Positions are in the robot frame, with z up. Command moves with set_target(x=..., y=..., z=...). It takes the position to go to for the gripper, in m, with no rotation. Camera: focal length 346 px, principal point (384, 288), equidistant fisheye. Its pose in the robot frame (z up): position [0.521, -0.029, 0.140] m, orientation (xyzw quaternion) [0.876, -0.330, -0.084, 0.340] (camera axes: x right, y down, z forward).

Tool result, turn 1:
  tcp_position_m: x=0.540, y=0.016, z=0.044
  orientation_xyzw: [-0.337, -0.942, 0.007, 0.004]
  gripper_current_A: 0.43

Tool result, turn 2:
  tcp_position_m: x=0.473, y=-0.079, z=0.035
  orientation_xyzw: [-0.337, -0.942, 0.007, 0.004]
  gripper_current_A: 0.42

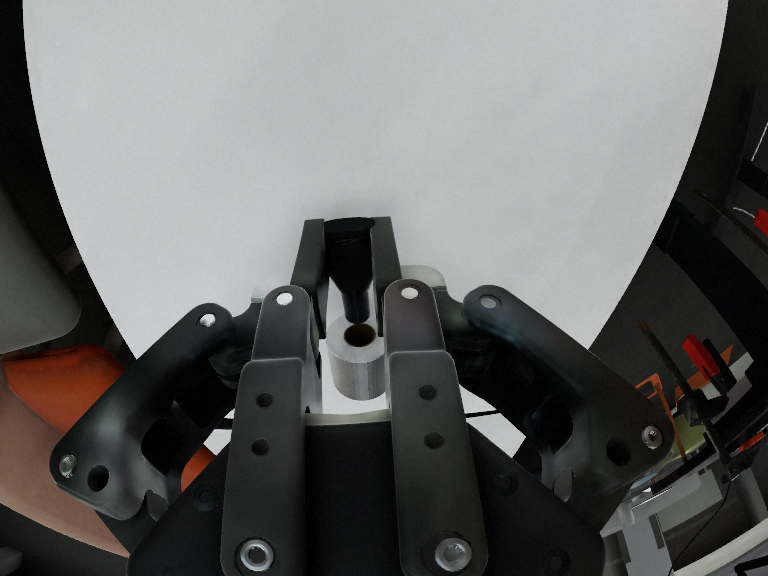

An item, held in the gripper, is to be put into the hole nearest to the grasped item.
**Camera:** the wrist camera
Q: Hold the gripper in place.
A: set_target(x=0.473, y=-0.079, z=0.035)

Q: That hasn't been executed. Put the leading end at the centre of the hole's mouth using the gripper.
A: set_target(x=0.467, y=-0.087, z=0.038)
